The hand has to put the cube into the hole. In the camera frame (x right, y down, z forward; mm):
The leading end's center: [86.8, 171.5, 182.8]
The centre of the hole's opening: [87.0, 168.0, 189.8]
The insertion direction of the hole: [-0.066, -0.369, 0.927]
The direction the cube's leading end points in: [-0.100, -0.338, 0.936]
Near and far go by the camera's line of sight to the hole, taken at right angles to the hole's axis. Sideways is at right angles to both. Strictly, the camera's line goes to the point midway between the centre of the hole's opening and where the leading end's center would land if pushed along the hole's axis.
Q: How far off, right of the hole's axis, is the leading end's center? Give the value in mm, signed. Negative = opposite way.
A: -1.0

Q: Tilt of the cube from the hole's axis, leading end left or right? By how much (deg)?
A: left, 3°

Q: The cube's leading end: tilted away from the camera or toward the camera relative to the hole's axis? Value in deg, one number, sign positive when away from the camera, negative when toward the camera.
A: 1
